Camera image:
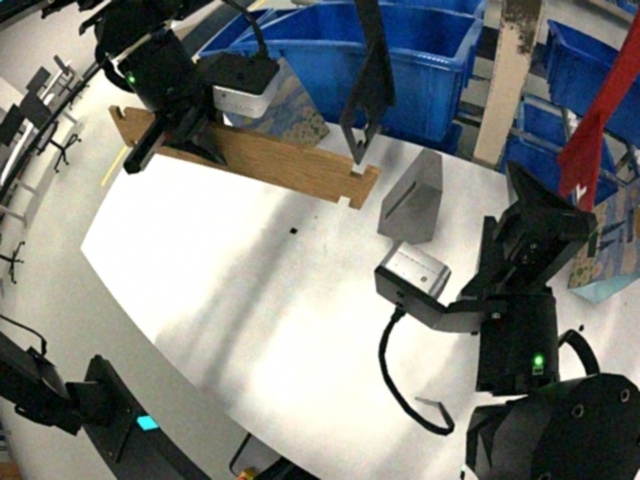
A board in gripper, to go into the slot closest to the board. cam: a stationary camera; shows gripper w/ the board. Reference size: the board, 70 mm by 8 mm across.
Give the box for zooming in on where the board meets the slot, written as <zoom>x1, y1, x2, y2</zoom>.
<zoom>190, 10, 460, 280</zoom>
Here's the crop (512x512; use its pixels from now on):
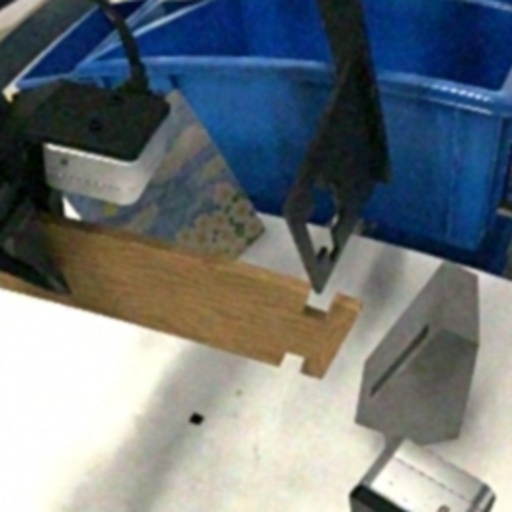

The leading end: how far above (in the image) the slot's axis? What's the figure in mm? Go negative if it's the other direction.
-1.1

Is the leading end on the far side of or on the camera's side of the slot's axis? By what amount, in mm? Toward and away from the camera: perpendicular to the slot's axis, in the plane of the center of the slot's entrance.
Hard to tell from this view: probably between 10.0 mm to the camera's side and 4.0 mm to the far side. A closer look or another angle would help.

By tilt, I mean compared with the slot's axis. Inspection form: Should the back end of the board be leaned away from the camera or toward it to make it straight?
The back end should be leaned 3° toward the camera.

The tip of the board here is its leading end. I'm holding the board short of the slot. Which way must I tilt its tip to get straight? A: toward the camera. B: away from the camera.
B

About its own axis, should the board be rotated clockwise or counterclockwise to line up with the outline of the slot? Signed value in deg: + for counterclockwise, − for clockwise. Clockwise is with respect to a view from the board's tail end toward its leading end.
+1

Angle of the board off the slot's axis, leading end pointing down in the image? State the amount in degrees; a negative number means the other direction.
-2

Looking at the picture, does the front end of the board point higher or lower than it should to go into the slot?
higher

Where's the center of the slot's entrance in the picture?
(397, 363)

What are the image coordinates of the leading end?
(341, 343)

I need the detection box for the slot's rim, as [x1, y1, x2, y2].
[370, 324, 428, 397]

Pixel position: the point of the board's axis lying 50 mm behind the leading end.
(251, 315)

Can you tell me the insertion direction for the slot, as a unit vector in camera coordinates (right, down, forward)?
[0.94, 0.32, 0.10]

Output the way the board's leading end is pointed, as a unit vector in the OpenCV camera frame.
[0.96, 0.29, 0.04]

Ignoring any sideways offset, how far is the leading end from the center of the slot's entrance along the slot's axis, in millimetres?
32.9 mm

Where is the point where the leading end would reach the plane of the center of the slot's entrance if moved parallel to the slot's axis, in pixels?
(395, 365)
